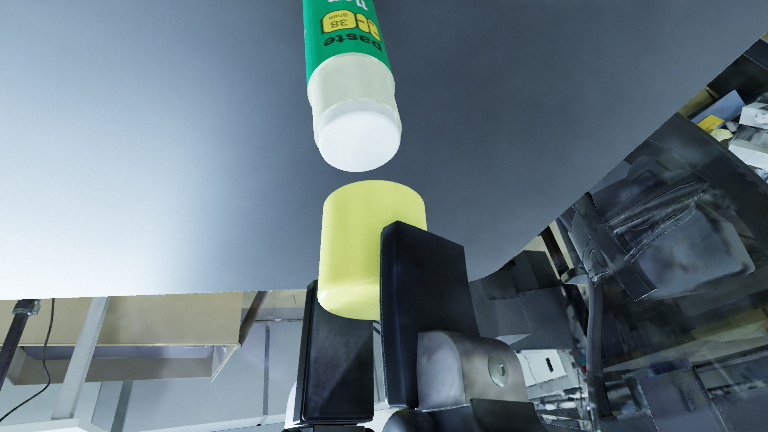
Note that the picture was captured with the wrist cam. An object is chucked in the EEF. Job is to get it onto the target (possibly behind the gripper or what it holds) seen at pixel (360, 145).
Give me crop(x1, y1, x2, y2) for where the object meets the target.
crop(150, 30, 440, 320)
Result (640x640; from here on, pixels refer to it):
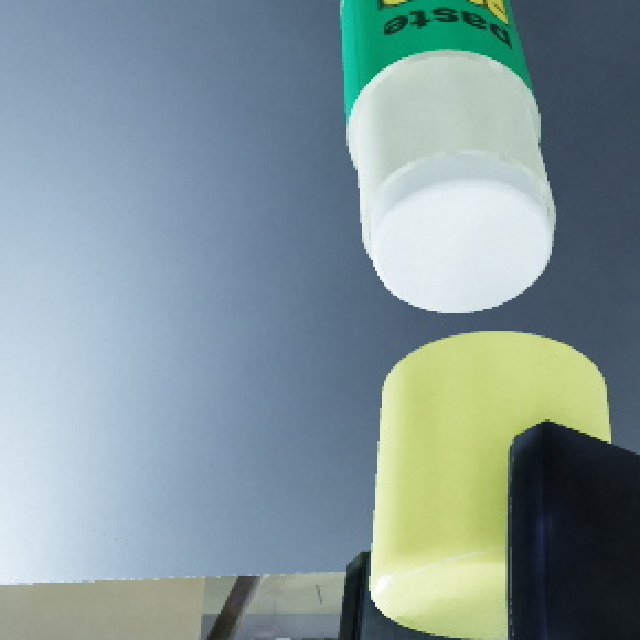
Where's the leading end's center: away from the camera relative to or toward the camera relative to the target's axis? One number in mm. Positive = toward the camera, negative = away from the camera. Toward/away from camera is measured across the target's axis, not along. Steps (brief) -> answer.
Leading end at [494, 399], target at [464, 255]
Gap along the axis ≈ 15.7 mm
Pushed straight on, it lands at [480, 314]
Its miss has a component of 60.8 px away from the camera
Scale that way ≈ 4.81 px/mm
Offset = 60.8 / 4.81 = 12.6 mm
Final answer: -12.6
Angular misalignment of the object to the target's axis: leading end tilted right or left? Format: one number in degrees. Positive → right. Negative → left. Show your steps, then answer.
Leading end at [494, 399]
20 mm back along its center line: [497, 532]
If it were straight, that would be at [516, 529]
The difference has a component of 19.5 px left
At about 8.0 px/mm, that's 19.5 / 8.0 = 2.4 mm
Its rear end leans asin(2.4 / 20) = 7° that way, so its leading end points right
Final answer: 7
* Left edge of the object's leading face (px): [384, 406]
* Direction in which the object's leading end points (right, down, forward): [-0.03, -0.84, 0.54]
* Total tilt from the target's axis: 7°
